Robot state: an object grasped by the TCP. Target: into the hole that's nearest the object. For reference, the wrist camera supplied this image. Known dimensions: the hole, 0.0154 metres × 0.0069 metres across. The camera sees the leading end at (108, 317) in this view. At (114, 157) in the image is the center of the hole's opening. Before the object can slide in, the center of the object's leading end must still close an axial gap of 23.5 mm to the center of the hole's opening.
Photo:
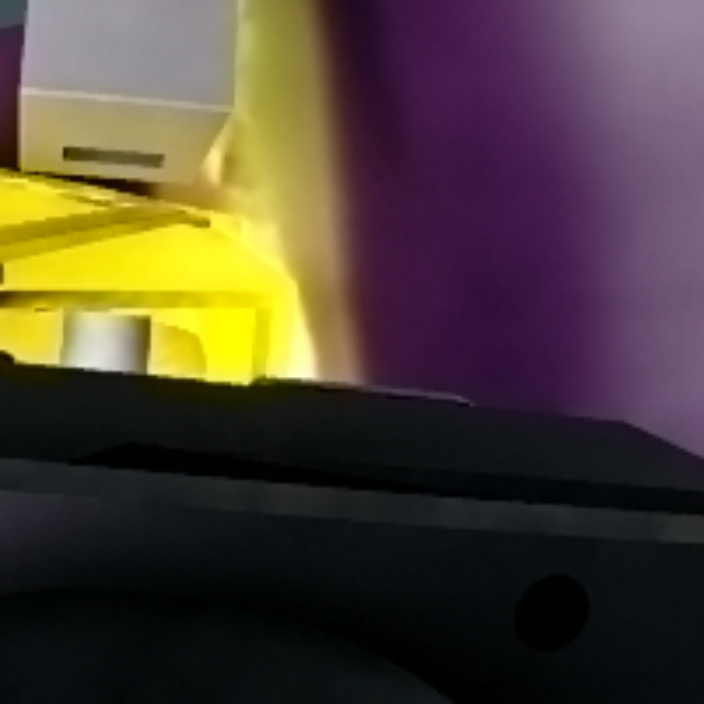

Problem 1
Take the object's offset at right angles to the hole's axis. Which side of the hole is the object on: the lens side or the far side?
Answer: the far side
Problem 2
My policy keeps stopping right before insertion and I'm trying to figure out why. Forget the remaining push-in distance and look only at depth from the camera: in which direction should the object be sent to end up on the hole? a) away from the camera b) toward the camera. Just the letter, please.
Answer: b
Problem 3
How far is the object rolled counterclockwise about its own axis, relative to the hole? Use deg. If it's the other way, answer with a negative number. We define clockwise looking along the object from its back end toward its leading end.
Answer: 5
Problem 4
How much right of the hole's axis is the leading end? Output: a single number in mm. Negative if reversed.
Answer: 0.6
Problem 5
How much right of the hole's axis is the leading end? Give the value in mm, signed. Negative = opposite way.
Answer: 0.6
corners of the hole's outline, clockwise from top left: (63, 146), (169, 155), (163, 168), (61, 159)
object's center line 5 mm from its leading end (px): (105, 350)
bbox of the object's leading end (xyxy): [63, 309, 152, 325]
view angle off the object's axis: 74°
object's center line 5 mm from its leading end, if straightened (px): (106, 351)
